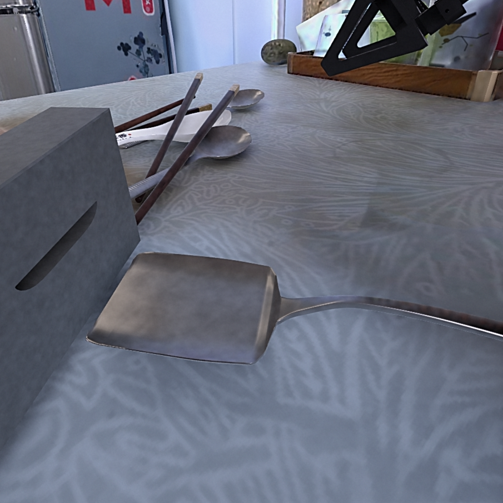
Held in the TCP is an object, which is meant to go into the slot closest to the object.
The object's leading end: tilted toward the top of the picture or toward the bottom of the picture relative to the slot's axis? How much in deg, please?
down, 1.3°
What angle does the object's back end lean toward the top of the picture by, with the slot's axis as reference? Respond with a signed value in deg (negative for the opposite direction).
1.3
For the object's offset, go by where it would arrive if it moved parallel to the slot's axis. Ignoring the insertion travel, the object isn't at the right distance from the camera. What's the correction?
Bring it closer to the camera.
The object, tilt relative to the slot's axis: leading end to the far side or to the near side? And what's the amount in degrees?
near side, 0.2°
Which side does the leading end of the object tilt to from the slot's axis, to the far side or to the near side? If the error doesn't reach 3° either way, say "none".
none
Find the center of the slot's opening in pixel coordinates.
[64, 244]
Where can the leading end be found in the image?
[113, 293]
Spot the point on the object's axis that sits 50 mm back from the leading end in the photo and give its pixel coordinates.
[274, 312]
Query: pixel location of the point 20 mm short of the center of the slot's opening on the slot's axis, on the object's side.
[125, 251]
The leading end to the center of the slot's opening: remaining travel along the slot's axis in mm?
13.0 mm
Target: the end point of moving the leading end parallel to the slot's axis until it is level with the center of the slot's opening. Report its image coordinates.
[76, 287]
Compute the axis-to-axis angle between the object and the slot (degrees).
1.3°
